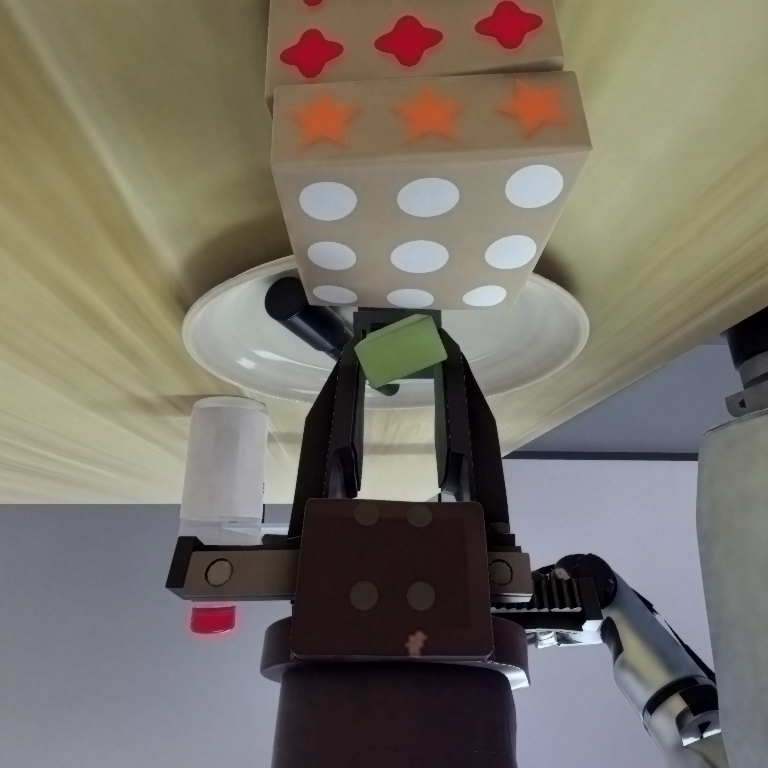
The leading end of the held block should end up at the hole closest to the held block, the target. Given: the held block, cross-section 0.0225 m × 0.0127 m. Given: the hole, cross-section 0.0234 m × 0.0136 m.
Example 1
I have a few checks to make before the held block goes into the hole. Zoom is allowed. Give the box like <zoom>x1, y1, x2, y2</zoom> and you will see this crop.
<zoom>340, 260, 490, 410</zoom>
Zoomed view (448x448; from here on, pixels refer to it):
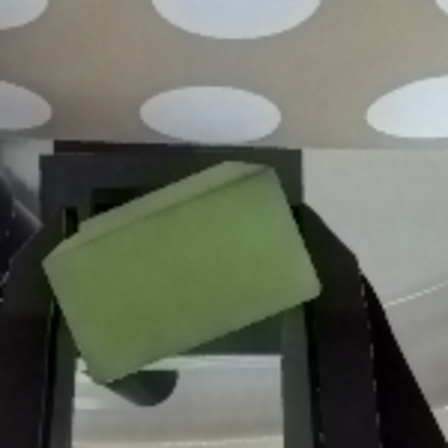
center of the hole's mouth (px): [175, 234]
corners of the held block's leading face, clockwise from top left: [78, 223], [230, 159], [265, 245], [114, 307]
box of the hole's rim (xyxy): [90, 184, 260, 284]
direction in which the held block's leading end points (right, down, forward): [0.01, -0.14, 0.99]
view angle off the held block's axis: 3°
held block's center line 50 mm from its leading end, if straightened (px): [173, 160]

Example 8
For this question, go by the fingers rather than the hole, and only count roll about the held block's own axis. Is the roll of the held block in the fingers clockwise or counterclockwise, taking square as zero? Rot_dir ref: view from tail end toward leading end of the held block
counterclockwise

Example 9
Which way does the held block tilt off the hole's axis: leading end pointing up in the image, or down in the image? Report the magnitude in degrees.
up, 12°

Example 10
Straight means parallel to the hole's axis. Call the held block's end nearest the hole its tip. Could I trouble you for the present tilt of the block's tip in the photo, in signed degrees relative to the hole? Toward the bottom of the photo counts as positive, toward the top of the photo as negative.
-12°

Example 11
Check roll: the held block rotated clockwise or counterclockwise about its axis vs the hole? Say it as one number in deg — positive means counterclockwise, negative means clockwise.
22

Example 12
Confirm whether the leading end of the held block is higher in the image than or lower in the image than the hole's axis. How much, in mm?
0 mm

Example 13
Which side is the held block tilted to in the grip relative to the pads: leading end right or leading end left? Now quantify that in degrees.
left, 2°
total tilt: 12°
